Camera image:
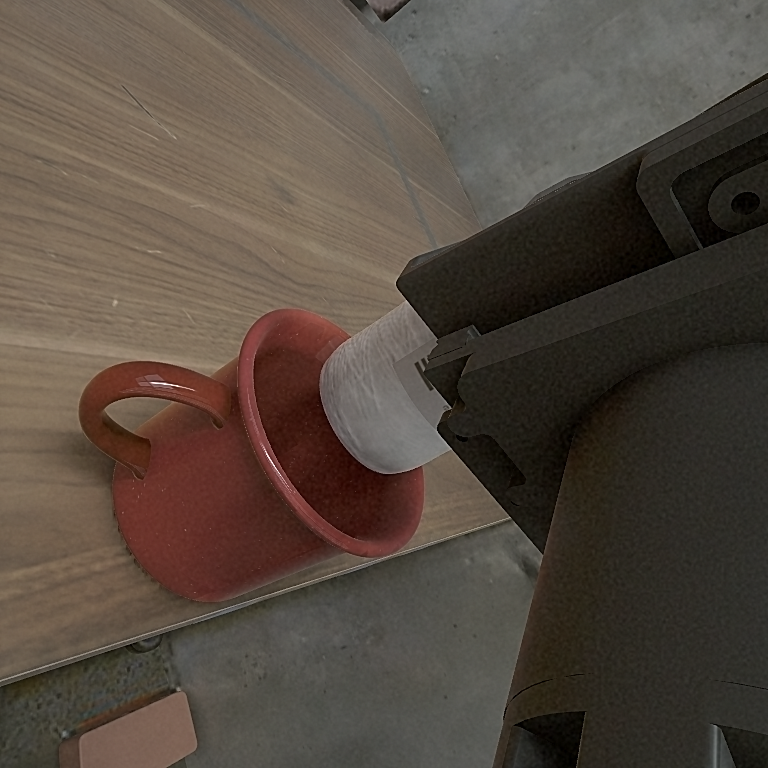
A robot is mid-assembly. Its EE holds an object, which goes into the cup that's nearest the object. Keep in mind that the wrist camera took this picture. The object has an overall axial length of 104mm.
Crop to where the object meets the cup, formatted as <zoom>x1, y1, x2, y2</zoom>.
<zoom>150, 210, 520, 580</zoom>
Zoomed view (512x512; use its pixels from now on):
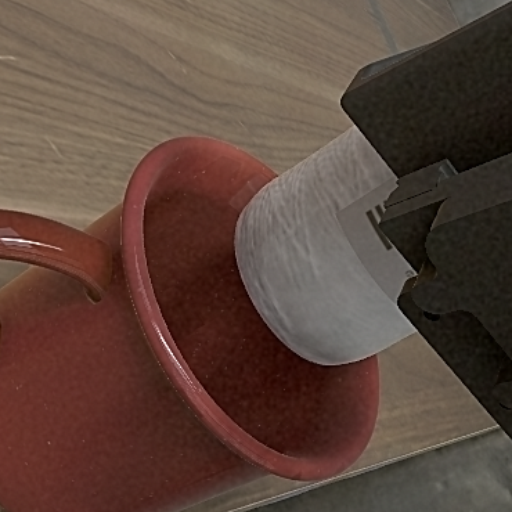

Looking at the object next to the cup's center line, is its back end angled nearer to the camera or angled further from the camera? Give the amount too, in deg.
further, 4°

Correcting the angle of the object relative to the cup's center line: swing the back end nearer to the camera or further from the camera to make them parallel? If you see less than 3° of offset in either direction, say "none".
nearer

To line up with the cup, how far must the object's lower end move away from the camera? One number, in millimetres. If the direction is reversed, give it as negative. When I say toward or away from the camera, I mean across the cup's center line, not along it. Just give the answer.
-0.6
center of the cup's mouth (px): (273, 294)
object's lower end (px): (284, 289)
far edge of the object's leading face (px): (314, 272)
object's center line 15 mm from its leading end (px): (331, 261)
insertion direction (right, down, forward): [-0.78, 0.44, 0.45]
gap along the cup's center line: 3.4 mm
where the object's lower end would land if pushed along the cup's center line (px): (274, 294)
